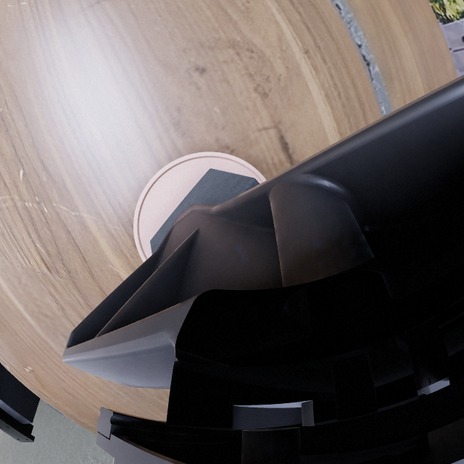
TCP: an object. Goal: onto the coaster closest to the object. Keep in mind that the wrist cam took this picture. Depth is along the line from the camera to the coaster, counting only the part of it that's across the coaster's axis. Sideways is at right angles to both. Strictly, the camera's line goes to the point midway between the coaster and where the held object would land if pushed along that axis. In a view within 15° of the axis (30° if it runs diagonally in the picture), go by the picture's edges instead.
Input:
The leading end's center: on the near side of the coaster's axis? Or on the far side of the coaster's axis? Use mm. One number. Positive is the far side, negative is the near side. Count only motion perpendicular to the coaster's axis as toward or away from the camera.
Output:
-1
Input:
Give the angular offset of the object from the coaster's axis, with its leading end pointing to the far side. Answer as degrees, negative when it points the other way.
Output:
-6
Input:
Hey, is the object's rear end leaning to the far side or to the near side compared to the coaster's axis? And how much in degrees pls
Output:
Far side, 6°
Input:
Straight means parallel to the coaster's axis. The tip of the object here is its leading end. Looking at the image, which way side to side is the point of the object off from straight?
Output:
Left
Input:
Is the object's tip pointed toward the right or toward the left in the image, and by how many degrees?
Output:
Toward the left, 6°
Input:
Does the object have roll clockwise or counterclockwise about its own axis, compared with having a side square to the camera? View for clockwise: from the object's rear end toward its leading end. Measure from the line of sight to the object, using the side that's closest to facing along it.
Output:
Counterclockwise
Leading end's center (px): (211, 230)
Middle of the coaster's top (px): (209, 228)
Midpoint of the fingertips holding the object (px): (223, 239)
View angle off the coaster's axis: 19°
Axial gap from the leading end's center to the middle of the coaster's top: 7 mm
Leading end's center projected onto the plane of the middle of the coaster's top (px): (209, 227)
